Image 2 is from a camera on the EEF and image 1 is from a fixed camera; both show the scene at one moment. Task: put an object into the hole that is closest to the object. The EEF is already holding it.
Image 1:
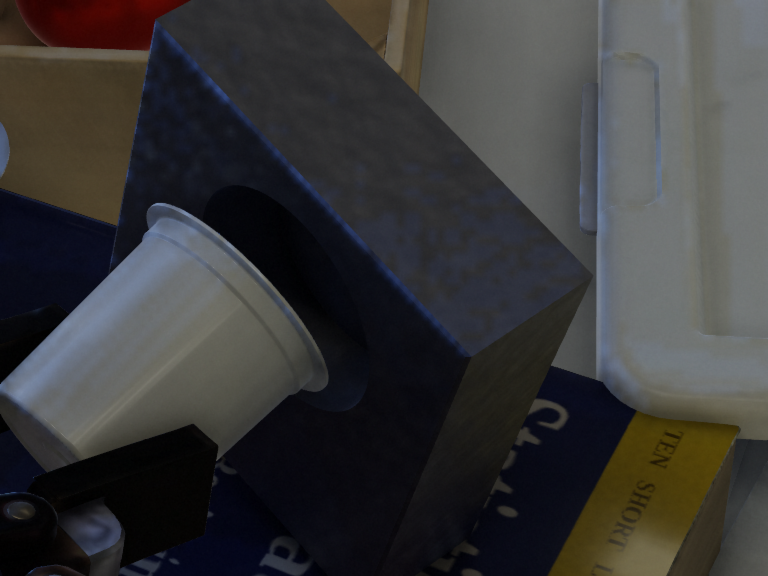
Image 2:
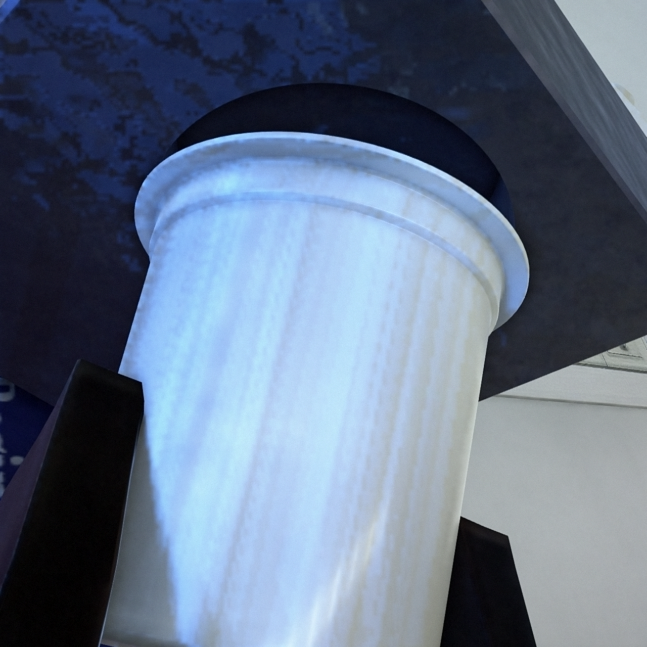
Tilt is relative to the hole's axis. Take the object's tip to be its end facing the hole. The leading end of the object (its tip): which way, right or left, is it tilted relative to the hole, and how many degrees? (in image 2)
Right, 5.3°
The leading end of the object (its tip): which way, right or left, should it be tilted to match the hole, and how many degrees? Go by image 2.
Left, 5.3°
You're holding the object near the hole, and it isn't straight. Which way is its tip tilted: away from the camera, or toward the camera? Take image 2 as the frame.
toward
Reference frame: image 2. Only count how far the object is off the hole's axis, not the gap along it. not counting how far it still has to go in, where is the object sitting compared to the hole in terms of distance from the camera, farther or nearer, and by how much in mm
nearer, 5.6 mm
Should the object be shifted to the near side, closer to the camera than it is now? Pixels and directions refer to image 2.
No
